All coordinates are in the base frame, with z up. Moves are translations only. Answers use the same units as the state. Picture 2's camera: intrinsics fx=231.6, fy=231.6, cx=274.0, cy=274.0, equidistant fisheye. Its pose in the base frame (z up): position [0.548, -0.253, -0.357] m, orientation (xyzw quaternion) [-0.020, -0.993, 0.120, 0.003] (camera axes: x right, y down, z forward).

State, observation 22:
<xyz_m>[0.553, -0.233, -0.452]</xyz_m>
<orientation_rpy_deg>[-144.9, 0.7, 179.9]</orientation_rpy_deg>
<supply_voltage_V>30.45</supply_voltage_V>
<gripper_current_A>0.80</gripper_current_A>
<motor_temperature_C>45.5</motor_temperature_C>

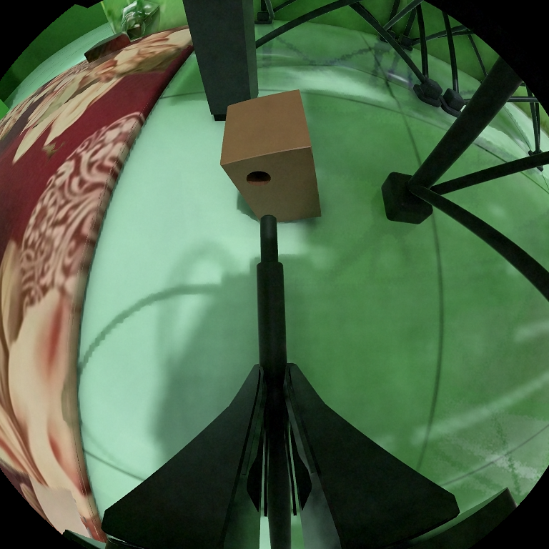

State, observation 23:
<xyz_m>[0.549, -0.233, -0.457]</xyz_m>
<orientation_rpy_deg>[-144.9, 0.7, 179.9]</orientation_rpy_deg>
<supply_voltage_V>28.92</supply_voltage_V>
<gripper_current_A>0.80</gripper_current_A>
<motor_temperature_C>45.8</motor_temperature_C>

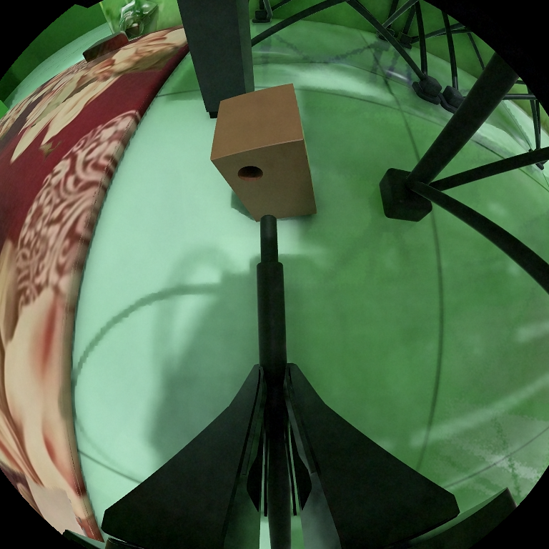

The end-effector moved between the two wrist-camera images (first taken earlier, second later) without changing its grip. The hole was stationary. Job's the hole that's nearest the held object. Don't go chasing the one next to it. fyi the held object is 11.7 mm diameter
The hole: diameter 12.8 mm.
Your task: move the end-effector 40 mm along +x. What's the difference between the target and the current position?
[0.040, 0.000, 0.000]
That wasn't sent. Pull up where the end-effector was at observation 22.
[0.553, -0.233, -0.452]
